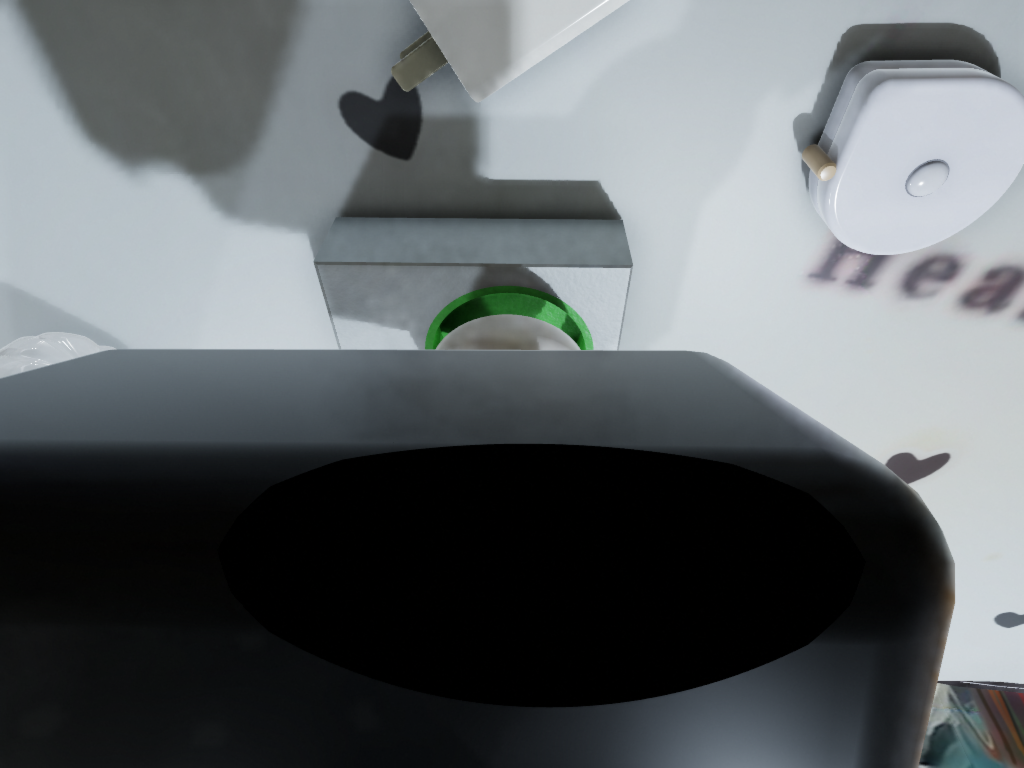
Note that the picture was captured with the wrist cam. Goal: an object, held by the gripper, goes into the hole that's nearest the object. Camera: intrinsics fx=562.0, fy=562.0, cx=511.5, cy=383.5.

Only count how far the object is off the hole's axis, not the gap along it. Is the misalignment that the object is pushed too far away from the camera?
No
